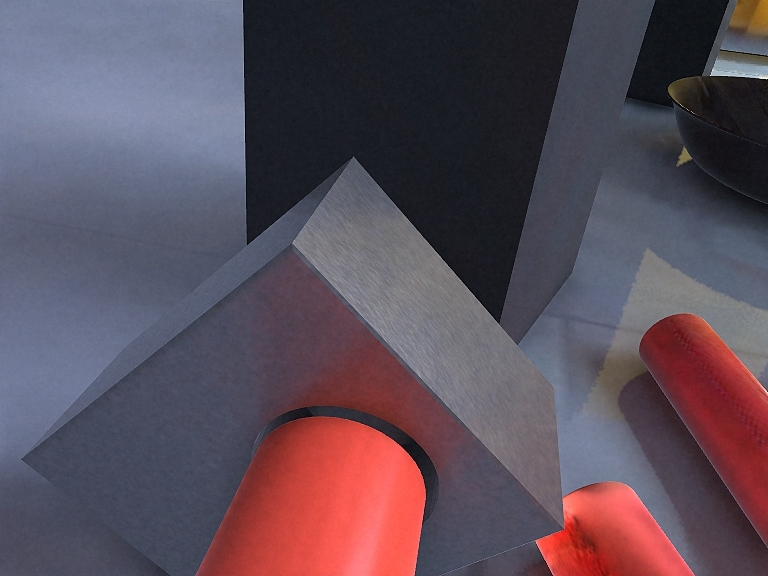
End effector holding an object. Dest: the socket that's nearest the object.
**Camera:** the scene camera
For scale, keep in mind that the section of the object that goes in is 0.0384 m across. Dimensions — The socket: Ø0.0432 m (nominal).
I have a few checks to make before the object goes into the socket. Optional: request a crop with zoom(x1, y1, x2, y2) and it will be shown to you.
zoom(170, 196, 550, 576)
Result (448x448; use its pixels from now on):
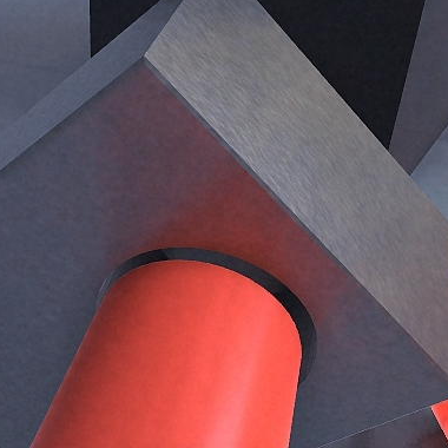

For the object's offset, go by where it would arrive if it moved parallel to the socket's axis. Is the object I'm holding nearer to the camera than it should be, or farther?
It's nearer than it should be.

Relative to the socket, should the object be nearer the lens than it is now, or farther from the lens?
Farther

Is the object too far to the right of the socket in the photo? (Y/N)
N

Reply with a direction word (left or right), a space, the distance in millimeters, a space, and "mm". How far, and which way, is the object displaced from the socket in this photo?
left 0.7 mm

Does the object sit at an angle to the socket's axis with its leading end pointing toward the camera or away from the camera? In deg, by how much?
Away, 1°
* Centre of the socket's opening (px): (204, 333)
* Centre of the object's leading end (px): (199, 336)
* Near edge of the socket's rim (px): (230, 253)
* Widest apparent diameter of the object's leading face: 207 px
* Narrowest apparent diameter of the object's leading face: 142 px
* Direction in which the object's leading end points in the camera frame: [0.18, -0.48, 0.86]
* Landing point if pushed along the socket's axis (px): (204, 322)
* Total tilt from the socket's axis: 1°
